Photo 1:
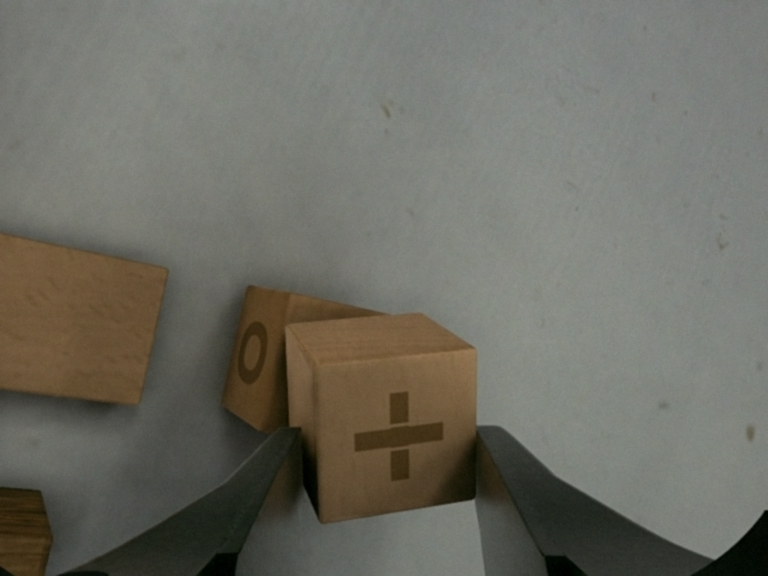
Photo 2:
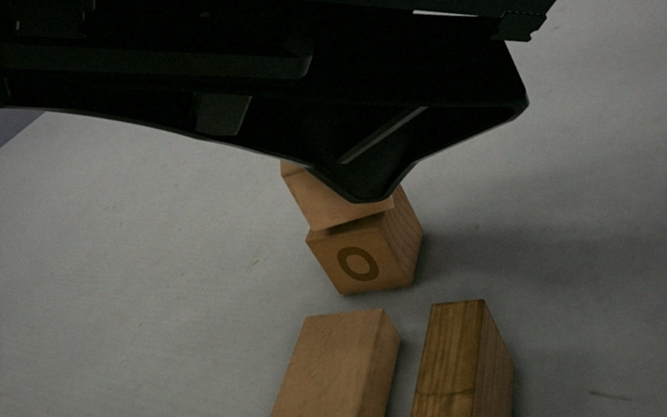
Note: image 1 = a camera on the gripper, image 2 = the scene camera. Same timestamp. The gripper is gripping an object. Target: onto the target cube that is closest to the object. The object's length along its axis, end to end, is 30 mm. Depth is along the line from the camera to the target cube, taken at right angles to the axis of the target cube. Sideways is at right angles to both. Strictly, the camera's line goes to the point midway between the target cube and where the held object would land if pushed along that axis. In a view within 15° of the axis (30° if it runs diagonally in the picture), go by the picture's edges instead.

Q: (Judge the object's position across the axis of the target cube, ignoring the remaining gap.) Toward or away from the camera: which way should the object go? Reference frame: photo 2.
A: Toward the camera
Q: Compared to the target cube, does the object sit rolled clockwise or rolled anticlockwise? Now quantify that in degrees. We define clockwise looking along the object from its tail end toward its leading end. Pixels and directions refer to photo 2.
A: 18 degrees anticlockwise
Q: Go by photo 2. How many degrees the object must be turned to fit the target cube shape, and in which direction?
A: 18° clockwise
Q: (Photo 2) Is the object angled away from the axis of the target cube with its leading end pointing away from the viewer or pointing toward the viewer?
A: away
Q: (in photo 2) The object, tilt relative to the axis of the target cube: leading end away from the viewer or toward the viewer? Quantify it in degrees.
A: 13 degrees away
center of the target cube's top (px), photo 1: (338, 373)
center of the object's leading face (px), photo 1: (356, 384)
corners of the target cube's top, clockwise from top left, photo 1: (290, 290), (411, 318), (383, 449), (258, 433)
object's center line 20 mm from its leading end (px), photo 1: (383, 416)
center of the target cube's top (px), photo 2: (350, 206)
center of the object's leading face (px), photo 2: (348, 190)
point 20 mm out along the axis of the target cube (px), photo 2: (326, 163)
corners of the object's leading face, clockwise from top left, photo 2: (307, 174), (382, 151), (395, 208), (313, 233)
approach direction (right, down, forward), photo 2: [0.43, 0.73, 0.52]
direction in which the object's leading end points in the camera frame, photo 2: [0.32, 0.63, 0.70]
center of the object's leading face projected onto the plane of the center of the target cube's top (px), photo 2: (354, 201)
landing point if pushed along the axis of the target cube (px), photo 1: (346, 380)
